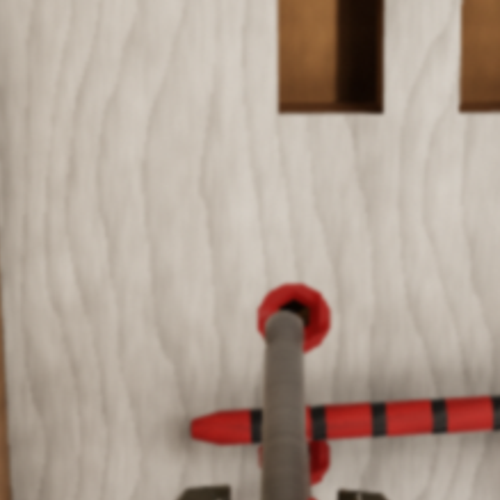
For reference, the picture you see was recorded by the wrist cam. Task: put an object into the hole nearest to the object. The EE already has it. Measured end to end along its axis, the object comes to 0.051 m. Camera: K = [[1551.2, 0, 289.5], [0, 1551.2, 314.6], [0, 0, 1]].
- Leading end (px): [284, 316]
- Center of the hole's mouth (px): [294, 319]
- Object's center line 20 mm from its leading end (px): [284, 420]
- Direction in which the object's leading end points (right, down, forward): [0.00, -0.48, 0.88]
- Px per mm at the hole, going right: 7.3
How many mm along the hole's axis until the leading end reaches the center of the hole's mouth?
Hard to tell from nearly end-on: probably 47 to 69 mm. A look from the side would settle it.
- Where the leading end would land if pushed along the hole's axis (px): [279, 220]
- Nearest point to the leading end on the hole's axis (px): [303, 442]
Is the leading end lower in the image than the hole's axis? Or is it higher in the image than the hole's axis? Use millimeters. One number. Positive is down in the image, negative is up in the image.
-13.8
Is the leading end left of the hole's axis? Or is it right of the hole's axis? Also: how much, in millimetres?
2.0 mm left
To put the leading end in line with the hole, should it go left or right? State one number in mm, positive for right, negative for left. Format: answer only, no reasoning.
2.0
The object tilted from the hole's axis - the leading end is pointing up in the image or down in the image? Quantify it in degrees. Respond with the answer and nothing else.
14 degrees up
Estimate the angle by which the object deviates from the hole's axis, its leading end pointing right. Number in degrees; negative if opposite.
1
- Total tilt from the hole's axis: 14 degrees
